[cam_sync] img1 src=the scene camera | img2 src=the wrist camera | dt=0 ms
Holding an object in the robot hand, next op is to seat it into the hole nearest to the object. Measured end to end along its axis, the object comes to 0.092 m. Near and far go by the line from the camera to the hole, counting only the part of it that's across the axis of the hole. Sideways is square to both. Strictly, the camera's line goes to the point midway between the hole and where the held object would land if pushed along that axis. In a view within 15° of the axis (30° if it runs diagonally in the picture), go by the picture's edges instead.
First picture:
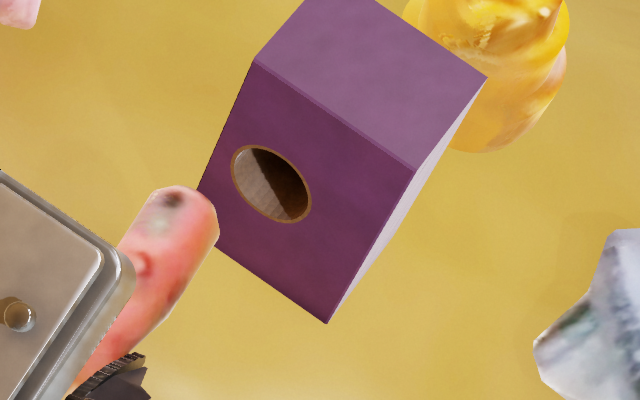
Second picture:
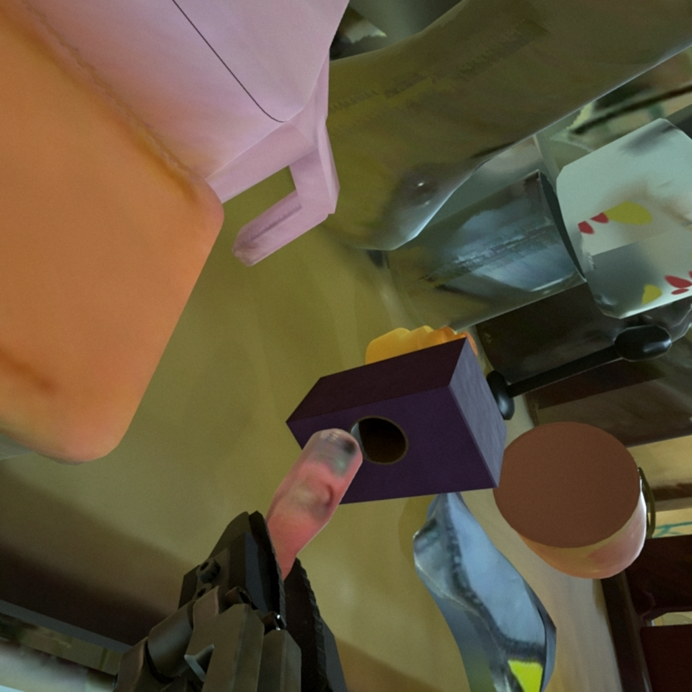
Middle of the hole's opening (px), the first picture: (271, 184)
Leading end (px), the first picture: (193, 203)
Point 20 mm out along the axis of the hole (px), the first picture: (232, 231)
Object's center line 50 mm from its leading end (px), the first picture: (98, 346)
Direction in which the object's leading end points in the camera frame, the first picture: [0.46, -0.74, 0.49]
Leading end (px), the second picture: (341, 441)
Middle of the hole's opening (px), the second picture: (378, 441)
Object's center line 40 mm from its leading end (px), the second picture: (290, 523)
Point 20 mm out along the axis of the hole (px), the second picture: (362, 472)
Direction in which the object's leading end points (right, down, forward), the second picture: [0.43, -0.57, 0.70]
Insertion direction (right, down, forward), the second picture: [0.36, -0.47, 0.81]
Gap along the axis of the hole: 17.1 mm
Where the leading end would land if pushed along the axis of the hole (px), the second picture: (356, 417)
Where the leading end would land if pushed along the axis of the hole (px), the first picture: (226, 164)
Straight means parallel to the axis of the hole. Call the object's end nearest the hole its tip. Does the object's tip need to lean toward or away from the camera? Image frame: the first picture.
It needs to lean away from the camera.
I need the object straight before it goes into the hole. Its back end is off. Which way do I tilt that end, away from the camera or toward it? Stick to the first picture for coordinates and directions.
Toward the camera.
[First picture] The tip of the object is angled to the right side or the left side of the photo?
It is angled to the left side.
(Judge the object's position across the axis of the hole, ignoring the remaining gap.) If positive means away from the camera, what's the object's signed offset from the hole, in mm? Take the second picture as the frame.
-5.9 mm
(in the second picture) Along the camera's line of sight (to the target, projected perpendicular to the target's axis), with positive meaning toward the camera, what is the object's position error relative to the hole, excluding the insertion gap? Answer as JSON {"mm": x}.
{"mm": 5.9}
